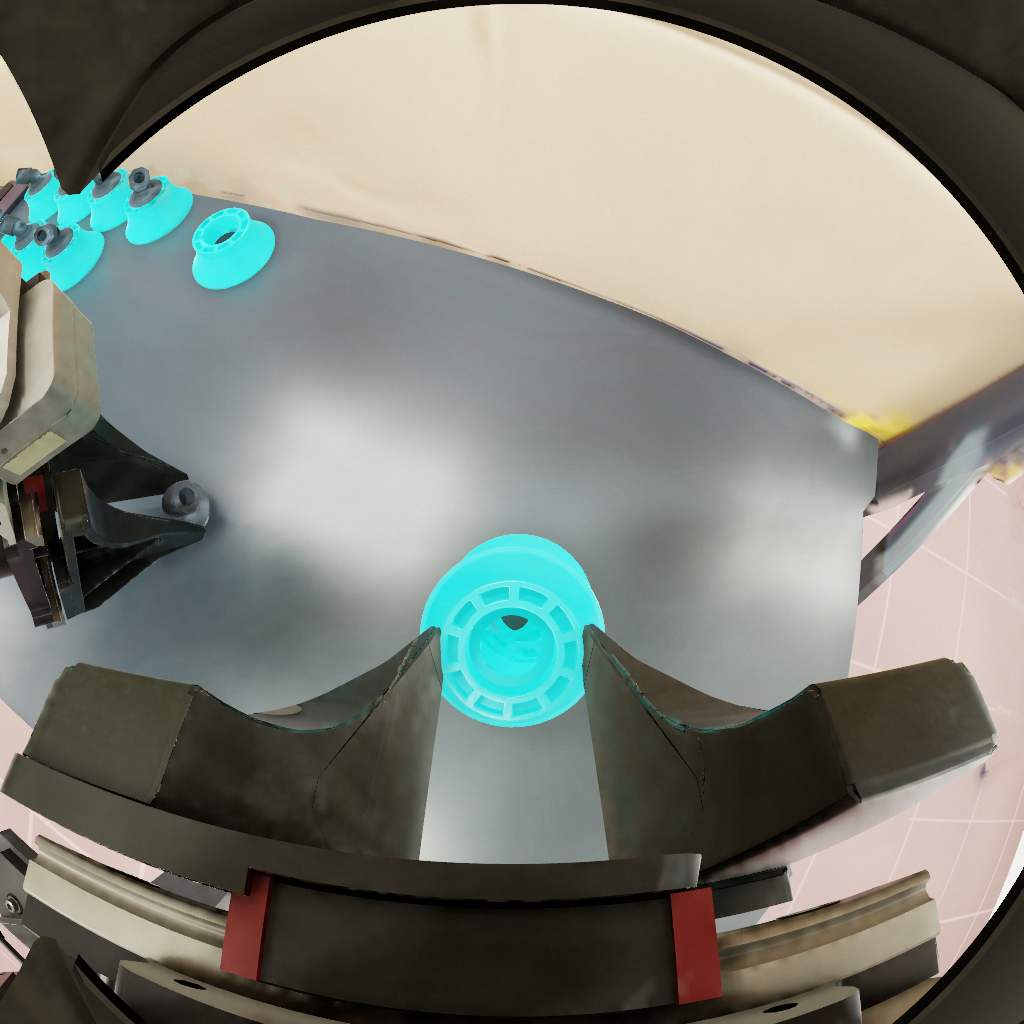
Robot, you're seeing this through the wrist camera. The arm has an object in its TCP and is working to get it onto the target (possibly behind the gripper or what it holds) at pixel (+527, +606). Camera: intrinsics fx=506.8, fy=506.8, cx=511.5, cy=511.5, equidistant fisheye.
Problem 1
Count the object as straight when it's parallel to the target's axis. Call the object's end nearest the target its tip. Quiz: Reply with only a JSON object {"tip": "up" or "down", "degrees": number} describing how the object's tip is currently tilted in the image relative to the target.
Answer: {"tip": "up", "degrees": 8}

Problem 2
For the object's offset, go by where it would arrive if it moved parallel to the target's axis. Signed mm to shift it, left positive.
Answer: -7.0 mm

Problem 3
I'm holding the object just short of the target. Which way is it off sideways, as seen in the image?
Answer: Left.

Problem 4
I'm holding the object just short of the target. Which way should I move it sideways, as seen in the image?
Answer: Right.

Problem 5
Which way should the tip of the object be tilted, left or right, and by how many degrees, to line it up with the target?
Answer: Left, 7 degrees

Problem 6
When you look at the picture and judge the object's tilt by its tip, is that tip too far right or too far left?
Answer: The tip is too far right.

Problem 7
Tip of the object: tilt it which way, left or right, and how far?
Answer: 7° to the left

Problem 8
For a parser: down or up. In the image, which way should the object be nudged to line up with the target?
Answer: up
